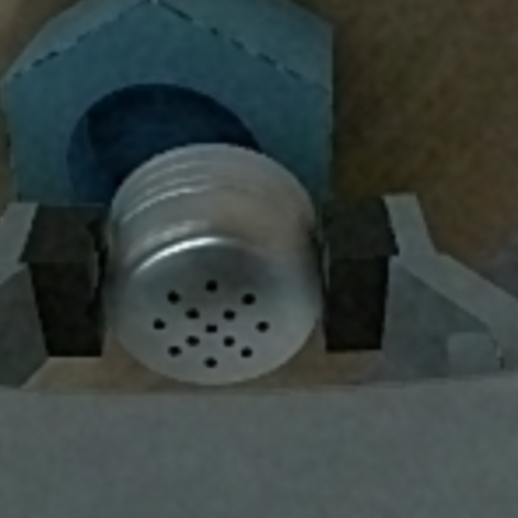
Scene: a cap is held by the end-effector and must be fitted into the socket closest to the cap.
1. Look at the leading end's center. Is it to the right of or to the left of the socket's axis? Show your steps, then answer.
Leading end at [212, 233], socket at [164, 174]
Gap along the axis ≈ 10.1 mm
Pushed straight in, it lands at [220, 197]
Its miss has a component of 59.8 px to the right
Scale that way ≈ 6.02 px/mm
Offset = 59.8 / 6.02 = 9.9 mm
=> Right
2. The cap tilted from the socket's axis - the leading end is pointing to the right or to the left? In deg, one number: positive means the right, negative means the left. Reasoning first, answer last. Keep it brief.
Leading end at [212, 233]
20 mm back along its center line: [211, 316]
If it were straight, that would be at [193, 317]
The difference has a component of 16.4 px to the right
At about 7.26 px/mm, that's 16.4 / 7.26 = 2.3 mm
Its back end leans asin(2.3 / 20) = 7° that way, so its leading end points to the left
=> -7
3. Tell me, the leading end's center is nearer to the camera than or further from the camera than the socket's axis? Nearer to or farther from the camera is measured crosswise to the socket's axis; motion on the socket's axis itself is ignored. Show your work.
Leading end at [212, 233], socket at [164, 174]
Gap along the axis ≈ 10.1 mm
Pushed straight in, it lands at [220, 197]
Its miss has a component of 8.1 px further from the camera
Scale that way ≈ 4.93 px/mm
Offset = 8.1 / 4.93 = 1.6 mm
=> Further
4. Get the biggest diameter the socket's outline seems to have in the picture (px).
202 px
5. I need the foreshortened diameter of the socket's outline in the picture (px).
166 px
